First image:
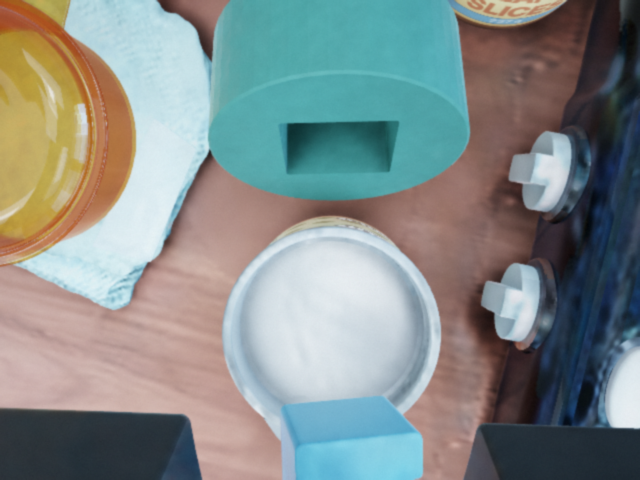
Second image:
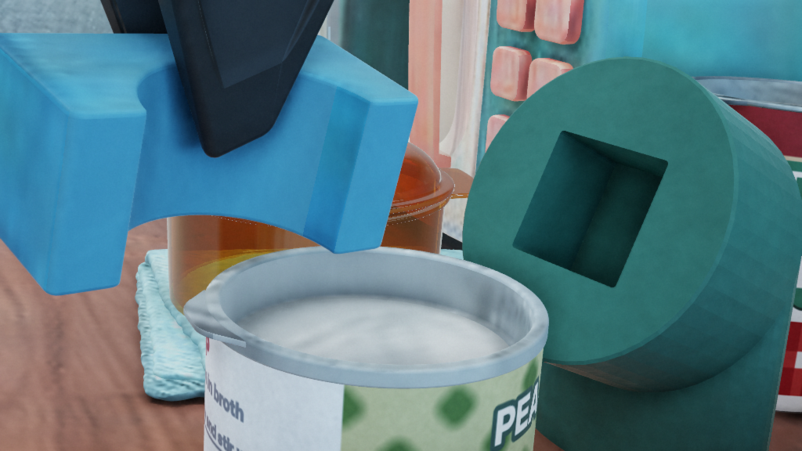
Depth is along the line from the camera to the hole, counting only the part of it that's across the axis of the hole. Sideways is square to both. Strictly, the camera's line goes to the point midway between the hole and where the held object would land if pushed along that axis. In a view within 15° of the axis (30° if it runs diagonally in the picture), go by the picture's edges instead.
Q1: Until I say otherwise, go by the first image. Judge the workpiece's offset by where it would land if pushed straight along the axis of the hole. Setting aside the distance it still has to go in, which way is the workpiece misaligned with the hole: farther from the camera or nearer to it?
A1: Farther
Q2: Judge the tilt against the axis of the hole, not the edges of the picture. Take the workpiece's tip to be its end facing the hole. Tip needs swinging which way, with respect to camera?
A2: Away from the camera.
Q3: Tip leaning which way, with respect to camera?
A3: Toward the camera.
